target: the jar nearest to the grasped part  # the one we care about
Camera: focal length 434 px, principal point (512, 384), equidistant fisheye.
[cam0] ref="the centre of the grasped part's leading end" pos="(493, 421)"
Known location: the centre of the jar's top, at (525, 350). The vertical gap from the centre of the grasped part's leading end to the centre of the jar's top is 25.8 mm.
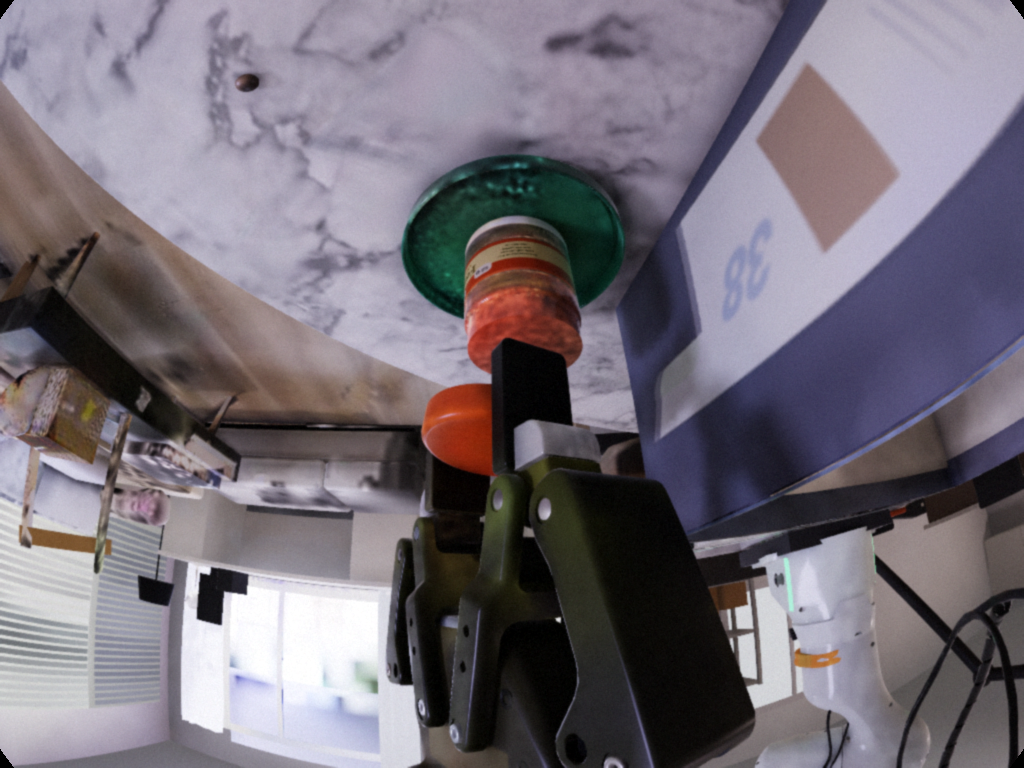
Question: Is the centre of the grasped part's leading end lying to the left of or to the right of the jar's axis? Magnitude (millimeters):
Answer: Left, 11 mm
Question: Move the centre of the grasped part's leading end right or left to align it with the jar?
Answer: Right
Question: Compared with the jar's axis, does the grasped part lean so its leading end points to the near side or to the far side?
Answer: Far side
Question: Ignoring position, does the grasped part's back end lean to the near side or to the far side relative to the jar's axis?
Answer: Near side
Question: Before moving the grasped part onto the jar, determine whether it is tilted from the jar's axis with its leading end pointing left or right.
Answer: Right
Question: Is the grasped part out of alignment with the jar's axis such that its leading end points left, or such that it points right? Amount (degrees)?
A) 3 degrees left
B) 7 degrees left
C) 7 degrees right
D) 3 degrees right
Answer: C
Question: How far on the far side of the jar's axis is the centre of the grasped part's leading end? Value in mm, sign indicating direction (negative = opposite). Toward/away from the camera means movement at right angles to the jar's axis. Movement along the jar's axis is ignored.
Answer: 1
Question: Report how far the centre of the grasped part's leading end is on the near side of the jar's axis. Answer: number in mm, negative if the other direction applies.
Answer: -1
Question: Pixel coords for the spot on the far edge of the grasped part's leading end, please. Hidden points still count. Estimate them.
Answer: (496, 451)
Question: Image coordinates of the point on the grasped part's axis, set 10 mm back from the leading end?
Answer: (489, 450)
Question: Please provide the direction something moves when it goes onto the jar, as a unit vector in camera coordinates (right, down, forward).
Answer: [-0.03, -0.87, 0.49]
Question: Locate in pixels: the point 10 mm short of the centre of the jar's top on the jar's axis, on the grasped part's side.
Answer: (527, 376)
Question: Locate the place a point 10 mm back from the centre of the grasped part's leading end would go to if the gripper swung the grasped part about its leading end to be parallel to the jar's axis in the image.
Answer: (494, 451)
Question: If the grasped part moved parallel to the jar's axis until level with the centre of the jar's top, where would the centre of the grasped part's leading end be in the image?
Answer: (492, 353)
